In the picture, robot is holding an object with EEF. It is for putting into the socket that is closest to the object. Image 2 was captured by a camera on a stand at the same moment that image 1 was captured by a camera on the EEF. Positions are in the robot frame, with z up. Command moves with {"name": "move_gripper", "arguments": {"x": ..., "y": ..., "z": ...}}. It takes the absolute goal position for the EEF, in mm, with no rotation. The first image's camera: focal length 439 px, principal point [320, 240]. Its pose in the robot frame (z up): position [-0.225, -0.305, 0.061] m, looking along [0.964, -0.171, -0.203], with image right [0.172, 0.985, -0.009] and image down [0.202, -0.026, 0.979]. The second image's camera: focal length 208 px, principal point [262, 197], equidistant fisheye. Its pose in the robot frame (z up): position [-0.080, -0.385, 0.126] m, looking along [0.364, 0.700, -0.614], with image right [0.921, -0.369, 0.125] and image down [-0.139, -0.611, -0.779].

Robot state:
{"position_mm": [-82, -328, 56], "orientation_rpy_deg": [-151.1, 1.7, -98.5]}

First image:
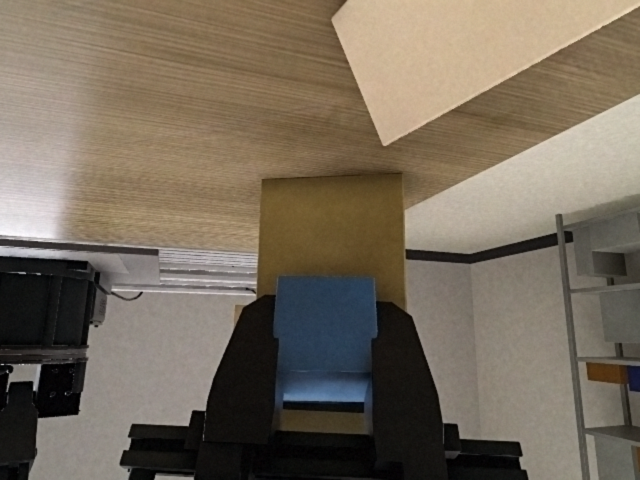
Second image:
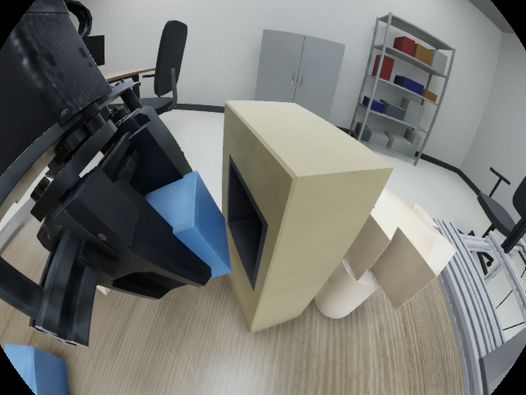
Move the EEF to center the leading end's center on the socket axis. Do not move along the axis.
{"name": "move_gripper", "arguments": {"x": -82, "y": -332, "z": 56}}
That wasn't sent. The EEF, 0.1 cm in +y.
{"name": "move_gripper", "arguments": {"x": -82, "y": -327, "z": 56}}
